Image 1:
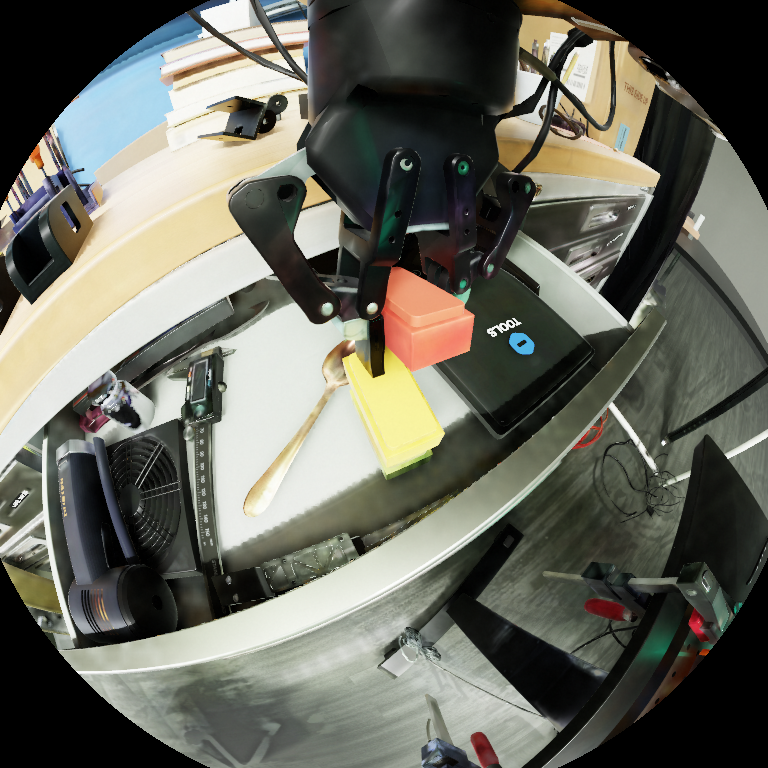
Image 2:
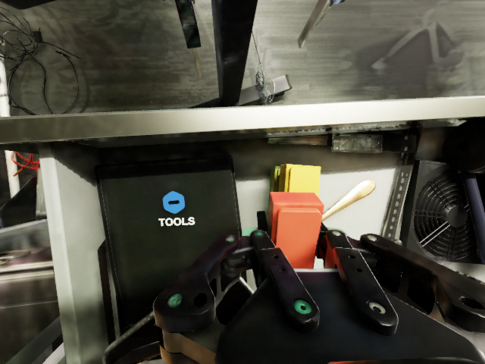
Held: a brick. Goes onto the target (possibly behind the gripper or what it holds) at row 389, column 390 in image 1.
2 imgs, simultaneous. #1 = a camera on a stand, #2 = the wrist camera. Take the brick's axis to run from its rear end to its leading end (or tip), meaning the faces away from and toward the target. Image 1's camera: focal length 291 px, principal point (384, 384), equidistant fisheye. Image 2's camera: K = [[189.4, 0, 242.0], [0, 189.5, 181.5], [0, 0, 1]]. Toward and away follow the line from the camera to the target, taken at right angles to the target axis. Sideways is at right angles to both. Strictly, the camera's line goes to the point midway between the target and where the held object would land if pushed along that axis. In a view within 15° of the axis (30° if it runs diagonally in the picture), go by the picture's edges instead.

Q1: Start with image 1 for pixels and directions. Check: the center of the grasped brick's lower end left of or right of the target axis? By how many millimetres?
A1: Right, 5.9 mm
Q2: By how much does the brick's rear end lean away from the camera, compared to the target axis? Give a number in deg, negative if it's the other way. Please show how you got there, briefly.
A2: If it were straight, the brick would be seen about 41° from end-on
It's seen about 60° from end-on
Its rear end leans 60 - 41 = 19° farther from the camera, so its leading end points closer to the camera
=> 19
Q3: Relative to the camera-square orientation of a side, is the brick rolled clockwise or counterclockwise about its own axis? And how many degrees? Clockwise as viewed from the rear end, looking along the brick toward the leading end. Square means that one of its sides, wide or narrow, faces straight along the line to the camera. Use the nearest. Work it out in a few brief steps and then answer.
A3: Across its leading end, its midline runs from (377, 337) to (431, 321)
Square to the camera, that would run from (374, 329) to (436, 329)
So it's rolled about 31° counterclockwise
=> Counterclockwise, 31°
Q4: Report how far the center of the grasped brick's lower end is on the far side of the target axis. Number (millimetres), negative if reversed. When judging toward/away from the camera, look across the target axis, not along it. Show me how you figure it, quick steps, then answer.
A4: Image 1: leading end at (405, 329), target at (390, 389)
Image 2: leading end at (288, 229), target at (303, 201)
Let g be the gap along the axis, d the offset away from image 1's camera, and s the offset to the right in image 1
s ≈ 5.9 mm
In image 1 it looks 30.8 mm out along the axis: 0.48 g + 0.88 d - 0.04 s = 30.8
In image 2 it looks 24.3 mm across the axis (down is positive): 0.98 d - 0.21 s = 24.3
Solving: g = 16.9 mm, d = 26.1 mm
=> 26.1
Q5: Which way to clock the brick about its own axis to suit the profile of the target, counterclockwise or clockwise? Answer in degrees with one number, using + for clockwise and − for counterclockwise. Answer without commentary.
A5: 4
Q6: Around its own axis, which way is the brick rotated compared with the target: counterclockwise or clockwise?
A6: Counterclockwise
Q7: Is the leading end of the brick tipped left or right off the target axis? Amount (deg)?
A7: Right, 4°
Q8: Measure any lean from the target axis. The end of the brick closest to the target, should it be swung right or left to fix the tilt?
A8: It should be swung left.
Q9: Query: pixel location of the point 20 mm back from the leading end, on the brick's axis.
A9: (405, 293)
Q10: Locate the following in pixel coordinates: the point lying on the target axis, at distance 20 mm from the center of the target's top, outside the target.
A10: (390, 368)
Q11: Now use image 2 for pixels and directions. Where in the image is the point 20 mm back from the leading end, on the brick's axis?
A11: (294, 246)
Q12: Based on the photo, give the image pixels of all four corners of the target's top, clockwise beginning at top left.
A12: (290, 166), (321, 168), (315, 235), (285, 234)
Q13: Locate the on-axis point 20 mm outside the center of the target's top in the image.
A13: (313, 205)
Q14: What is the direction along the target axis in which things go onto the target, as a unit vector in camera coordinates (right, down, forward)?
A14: [-0.09, -0.04, 1.00]
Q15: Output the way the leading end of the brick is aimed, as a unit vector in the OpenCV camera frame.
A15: [0.03, -0.35, 0.94]
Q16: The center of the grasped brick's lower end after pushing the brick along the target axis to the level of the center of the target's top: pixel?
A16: (281, 223)
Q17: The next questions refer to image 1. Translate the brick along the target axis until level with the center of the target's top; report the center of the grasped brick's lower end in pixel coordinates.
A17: (404, 348)
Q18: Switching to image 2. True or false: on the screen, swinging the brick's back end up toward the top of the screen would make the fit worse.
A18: False
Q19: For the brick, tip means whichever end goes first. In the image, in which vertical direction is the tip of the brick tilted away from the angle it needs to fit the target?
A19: Up
